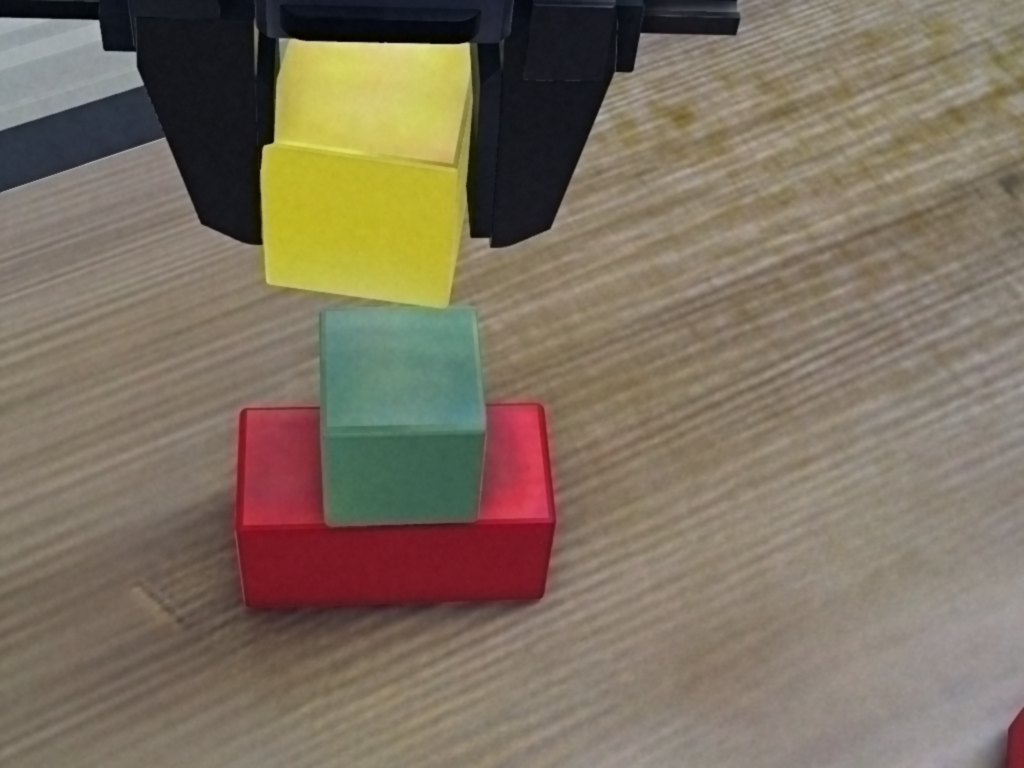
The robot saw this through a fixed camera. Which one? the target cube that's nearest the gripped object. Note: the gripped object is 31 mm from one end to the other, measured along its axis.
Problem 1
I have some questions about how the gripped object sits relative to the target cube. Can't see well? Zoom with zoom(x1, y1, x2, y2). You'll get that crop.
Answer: zoom(80, 0, 610, 530)
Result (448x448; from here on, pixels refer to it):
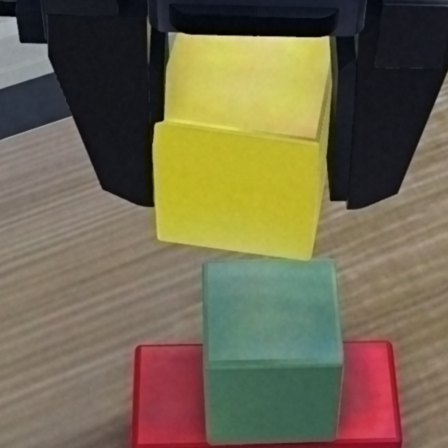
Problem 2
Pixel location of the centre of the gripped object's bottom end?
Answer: (246, 196)
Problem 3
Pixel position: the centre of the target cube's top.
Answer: (271, 309)
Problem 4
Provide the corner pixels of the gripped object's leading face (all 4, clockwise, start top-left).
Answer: (185, 134), (330, 154), (310, 263), (156, 241)
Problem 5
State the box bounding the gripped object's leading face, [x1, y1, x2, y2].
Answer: [156, 134, 330, 263]
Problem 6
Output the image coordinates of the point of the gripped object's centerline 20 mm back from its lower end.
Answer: (248, 119)
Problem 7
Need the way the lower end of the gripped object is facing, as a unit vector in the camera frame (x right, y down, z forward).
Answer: [-0.09, 0.61, 0.79]
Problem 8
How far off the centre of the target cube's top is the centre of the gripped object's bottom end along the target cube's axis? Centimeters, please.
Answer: 3.34 cm
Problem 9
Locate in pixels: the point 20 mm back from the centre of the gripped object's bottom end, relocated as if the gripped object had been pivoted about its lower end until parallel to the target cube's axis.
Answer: (246, 119)
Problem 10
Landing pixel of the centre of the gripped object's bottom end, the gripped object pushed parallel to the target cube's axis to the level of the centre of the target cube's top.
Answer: (246, 305)
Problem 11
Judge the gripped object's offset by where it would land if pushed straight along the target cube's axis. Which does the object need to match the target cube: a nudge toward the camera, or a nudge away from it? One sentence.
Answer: It needs a nudge toward the camera.
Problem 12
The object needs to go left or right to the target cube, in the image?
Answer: Right
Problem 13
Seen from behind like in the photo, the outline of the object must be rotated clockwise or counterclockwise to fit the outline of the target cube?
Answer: counterclockwise
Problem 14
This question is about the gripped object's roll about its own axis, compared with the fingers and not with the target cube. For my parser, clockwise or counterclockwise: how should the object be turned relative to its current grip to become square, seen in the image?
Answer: counterclockwise
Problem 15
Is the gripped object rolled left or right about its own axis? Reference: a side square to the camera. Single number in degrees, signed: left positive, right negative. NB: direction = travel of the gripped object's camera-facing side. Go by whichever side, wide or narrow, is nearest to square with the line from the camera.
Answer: 8
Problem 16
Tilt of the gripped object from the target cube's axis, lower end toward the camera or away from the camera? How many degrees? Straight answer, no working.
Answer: 0 degrees
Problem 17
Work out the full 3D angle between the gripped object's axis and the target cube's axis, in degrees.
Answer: 1
